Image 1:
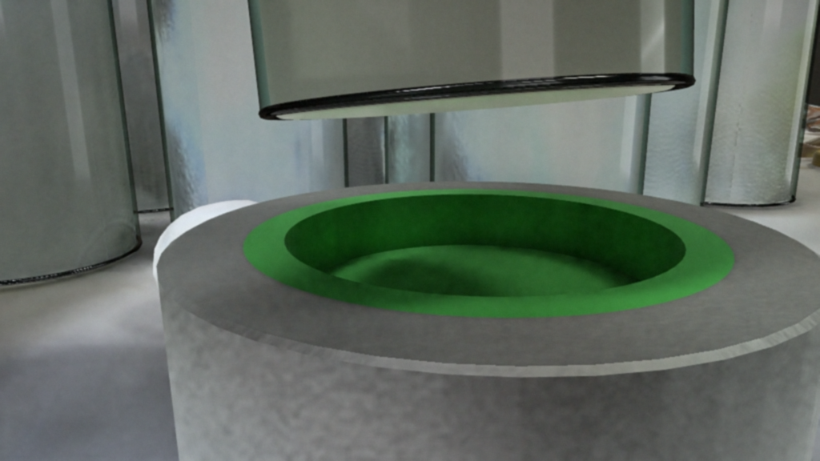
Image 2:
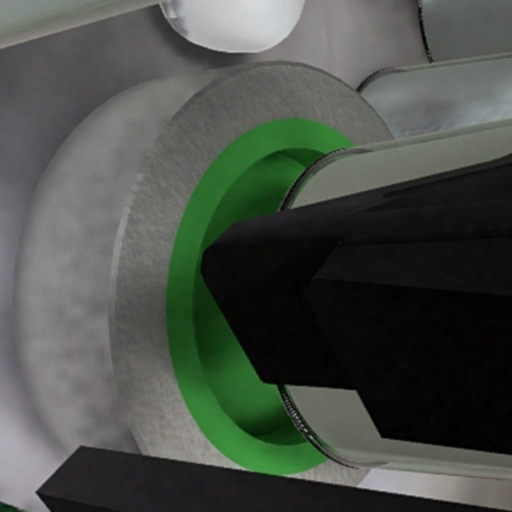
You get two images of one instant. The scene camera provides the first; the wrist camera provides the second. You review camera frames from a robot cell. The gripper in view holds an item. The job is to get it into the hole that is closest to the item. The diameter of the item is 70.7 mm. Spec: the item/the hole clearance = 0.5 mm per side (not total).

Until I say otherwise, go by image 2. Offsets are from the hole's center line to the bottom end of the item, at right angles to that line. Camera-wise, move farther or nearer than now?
Farther
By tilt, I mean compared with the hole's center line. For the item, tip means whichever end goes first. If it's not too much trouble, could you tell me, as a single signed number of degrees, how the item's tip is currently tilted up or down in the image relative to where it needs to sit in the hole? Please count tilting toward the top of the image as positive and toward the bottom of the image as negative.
-6°
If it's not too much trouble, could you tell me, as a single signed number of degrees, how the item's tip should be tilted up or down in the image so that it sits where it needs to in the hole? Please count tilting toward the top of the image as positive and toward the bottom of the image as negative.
+6°
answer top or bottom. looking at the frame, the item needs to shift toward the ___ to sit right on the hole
top
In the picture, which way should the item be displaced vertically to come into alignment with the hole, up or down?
Up
